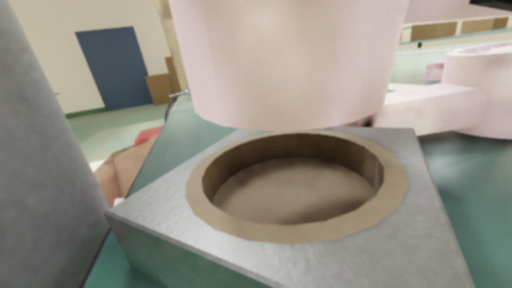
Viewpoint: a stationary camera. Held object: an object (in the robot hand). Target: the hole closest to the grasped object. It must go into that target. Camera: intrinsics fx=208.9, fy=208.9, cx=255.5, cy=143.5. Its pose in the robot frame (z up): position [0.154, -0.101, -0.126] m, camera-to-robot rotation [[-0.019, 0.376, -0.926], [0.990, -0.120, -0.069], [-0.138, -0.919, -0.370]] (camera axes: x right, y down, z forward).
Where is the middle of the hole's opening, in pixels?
[286, 162]

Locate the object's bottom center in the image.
[283, 94]

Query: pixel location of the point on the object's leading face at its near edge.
[286, 131]

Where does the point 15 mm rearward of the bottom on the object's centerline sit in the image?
[282, 45]

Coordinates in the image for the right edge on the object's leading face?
[376, 89]

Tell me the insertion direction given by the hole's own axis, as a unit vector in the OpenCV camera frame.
[0.14, 0.92, 0.37]

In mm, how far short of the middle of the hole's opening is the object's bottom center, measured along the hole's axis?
26 mm

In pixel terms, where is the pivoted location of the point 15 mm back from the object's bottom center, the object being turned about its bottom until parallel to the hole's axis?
[279, 46]

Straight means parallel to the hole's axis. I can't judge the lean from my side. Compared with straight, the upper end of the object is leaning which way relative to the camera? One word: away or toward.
toward

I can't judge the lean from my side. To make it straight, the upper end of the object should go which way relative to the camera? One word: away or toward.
away

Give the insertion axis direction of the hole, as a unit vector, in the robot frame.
[0.00, 0.00, -1.00]

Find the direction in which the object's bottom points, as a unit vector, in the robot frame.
[-0.11, -0.07, -0.99]

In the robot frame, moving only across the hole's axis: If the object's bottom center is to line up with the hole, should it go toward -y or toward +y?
-y

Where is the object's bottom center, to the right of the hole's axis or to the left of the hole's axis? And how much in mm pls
1 mm right

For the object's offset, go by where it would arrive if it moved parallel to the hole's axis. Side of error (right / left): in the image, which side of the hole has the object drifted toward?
Right

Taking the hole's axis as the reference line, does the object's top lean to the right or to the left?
Right

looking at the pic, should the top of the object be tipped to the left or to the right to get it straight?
left

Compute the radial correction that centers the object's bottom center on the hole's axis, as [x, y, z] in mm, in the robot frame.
[0.2, -1.2, 0.0]

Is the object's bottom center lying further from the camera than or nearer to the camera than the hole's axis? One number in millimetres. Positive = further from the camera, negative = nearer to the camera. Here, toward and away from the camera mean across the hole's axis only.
0
